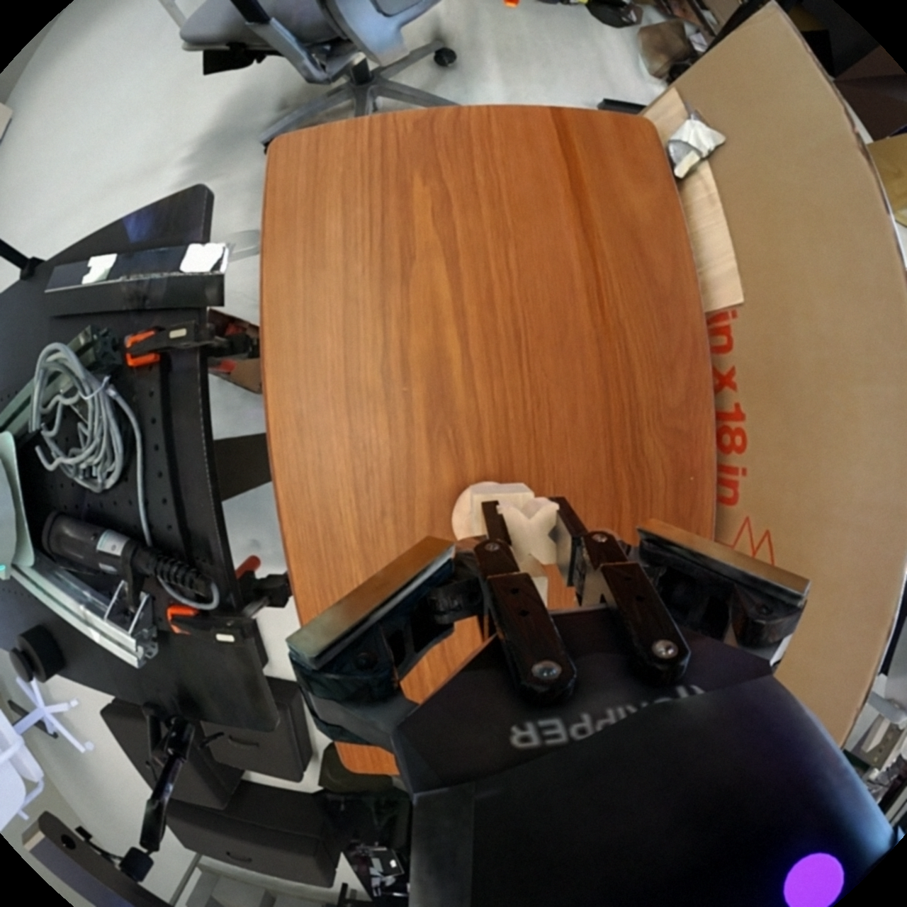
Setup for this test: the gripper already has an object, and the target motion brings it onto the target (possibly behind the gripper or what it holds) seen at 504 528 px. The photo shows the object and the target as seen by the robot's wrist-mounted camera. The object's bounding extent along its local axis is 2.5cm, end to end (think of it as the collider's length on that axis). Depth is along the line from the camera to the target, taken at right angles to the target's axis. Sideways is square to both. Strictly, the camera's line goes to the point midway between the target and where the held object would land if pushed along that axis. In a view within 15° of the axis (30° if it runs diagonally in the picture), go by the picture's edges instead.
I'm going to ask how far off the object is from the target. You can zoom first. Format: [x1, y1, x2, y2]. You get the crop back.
[420, 390, 600, 570]
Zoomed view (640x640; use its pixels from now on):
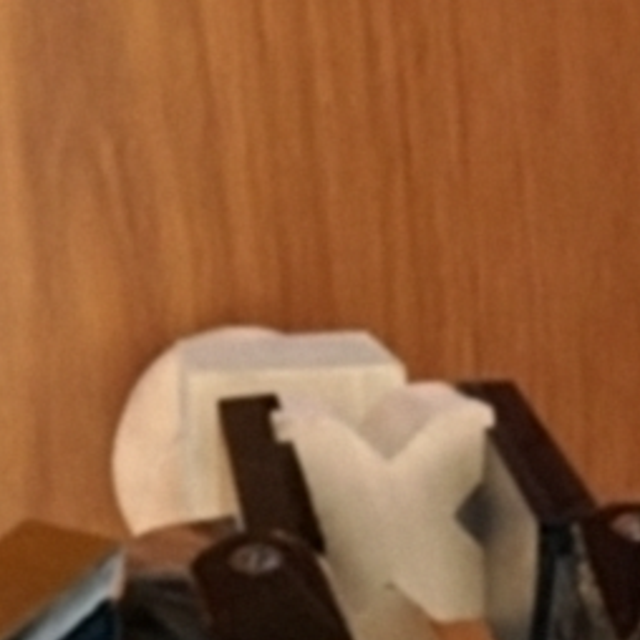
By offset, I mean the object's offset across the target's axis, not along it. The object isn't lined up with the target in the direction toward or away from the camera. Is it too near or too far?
Too near
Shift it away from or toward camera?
Away
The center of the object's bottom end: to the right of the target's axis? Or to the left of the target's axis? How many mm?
7 mm right
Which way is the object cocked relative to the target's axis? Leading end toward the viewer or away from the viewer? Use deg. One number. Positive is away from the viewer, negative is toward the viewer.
4
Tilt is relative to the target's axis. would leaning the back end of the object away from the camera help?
yes
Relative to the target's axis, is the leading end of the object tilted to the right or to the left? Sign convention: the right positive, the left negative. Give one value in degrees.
-3
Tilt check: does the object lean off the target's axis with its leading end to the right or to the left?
Left
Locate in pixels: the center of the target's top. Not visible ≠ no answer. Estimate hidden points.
(299, 493)
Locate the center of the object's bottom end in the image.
(352, 482)
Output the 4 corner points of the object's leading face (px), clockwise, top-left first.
(252, 393), (443, 381), (447, 568), (259, 582)
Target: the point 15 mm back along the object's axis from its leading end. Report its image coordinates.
(373, 505)
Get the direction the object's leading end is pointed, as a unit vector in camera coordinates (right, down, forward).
[-0.01, 0.00, 1.00]
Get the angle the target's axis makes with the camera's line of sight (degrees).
17
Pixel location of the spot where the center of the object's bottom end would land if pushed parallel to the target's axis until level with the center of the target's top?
(335, 454)
